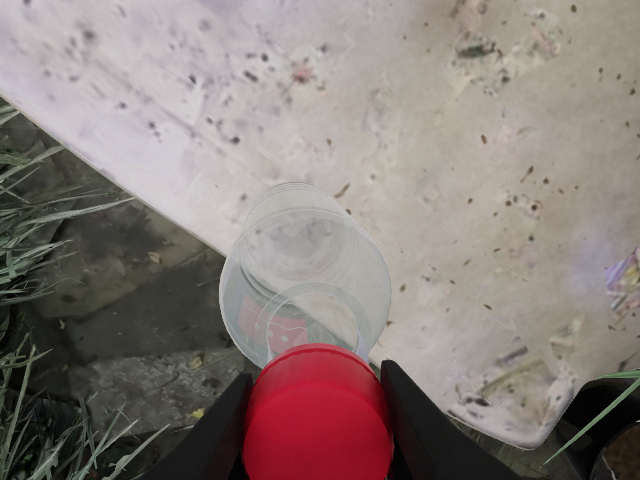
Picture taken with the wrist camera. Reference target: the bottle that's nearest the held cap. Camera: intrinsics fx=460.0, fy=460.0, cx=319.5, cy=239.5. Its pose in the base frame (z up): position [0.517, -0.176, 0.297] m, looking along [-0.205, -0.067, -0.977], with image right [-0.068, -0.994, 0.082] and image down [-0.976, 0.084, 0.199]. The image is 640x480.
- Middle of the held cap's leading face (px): (317, 405)
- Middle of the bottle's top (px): (318, 365)
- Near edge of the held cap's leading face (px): (307, 343)
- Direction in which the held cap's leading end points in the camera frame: [0.00, -0.19, 0.98]
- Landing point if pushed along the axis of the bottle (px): (315, 394)
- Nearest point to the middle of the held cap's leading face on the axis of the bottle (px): (319, 376)
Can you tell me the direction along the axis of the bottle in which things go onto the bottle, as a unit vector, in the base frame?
[0.00, 0.00, -1.00]
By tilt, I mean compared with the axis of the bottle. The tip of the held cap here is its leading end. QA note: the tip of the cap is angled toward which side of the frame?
Right
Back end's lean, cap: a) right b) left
b
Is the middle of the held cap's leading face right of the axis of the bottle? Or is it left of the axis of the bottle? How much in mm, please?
Left, 1.6 mm
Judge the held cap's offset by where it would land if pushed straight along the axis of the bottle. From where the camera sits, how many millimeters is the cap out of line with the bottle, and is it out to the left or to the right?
1.6 mm, to the left
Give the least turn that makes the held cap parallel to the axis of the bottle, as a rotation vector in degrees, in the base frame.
[5, -1, 0]
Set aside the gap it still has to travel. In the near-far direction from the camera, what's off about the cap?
It's too far from the camera.
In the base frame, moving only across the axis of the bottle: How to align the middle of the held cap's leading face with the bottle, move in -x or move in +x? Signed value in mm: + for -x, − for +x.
-7.5
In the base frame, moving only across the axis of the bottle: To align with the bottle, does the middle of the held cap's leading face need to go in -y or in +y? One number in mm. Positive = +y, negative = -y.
-1.1
